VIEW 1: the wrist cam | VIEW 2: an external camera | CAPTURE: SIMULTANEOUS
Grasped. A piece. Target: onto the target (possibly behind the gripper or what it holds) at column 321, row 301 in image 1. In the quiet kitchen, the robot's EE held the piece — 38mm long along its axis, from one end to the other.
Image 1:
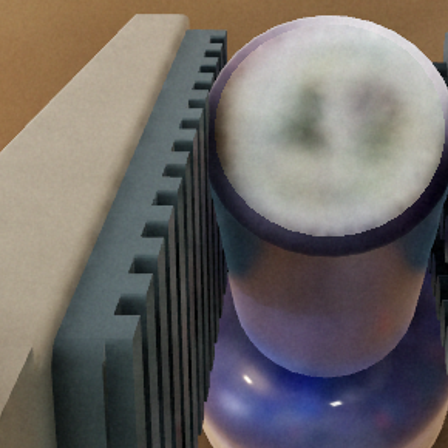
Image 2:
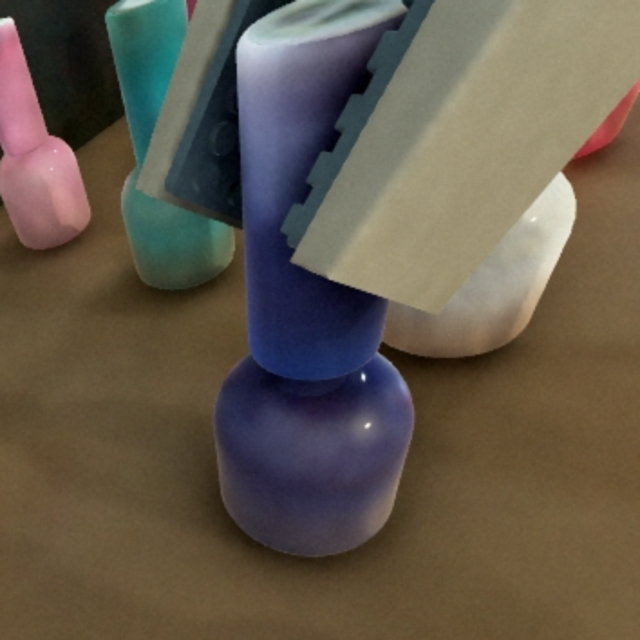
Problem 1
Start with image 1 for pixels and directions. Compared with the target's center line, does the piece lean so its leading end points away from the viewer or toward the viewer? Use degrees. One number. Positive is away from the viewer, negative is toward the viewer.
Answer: 1
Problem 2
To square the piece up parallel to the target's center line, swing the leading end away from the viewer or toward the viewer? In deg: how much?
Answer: 1 deg toward
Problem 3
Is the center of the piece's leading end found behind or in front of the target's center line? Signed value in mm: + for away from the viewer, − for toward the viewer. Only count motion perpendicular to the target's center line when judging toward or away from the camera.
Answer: 0
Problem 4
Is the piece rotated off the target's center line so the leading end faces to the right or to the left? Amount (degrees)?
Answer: 0 deg
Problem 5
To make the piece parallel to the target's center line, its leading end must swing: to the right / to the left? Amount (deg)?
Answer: 0 deg
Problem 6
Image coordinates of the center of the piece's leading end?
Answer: (325, 289)
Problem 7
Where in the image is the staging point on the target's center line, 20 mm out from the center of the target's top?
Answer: (321, 230)
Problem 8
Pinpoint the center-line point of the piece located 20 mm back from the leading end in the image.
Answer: (327, 217)
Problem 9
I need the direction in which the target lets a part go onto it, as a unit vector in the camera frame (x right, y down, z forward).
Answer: [0.02, 0.34, 0.94]
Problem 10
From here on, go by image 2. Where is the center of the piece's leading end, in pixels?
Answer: (311, 341)
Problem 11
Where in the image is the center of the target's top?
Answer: (308, 371)
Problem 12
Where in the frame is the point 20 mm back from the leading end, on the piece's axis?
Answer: (322, 204)
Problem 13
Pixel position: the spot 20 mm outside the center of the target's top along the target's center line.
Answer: (315, 252)
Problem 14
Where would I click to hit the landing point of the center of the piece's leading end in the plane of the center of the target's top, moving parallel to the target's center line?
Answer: (309, 368)
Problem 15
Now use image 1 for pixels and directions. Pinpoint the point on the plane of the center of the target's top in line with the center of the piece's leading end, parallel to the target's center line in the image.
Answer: (325, 306)
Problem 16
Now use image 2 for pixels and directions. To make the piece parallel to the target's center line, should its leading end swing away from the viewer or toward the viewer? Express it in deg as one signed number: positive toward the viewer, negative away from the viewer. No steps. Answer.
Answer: -1
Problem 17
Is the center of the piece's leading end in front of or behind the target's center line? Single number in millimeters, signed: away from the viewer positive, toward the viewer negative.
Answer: 1
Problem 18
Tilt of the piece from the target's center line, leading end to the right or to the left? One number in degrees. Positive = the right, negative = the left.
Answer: -1
